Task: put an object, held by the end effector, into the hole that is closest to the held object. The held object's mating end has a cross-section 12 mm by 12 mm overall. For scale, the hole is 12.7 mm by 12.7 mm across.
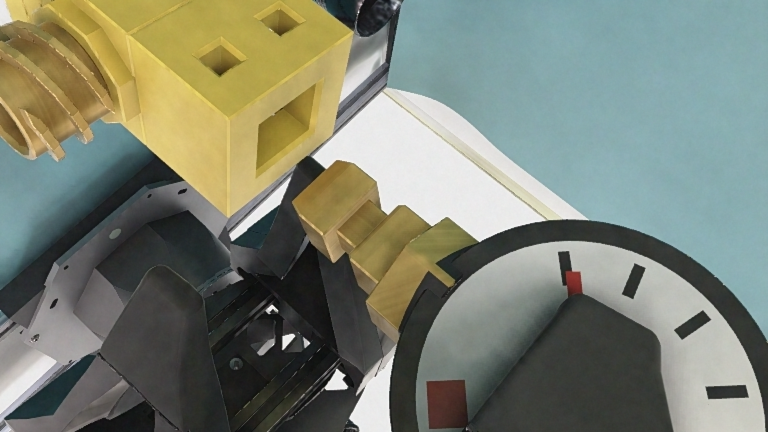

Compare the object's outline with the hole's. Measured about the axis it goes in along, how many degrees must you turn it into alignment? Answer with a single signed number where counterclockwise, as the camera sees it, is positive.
-15 degrees
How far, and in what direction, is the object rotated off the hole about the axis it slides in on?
15 degrees counterclockwise
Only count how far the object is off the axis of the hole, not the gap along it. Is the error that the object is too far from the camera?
Yes
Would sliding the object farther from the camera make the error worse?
Yes
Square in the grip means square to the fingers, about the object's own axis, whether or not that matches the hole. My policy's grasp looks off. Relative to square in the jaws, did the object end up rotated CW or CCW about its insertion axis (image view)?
CCW
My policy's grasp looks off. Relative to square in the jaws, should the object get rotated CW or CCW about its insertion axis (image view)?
CW
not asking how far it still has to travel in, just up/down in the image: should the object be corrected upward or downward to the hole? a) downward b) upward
b
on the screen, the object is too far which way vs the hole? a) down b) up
a
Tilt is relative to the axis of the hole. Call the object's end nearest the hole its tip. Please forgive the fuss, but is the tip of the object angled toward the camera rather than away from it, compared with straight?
No
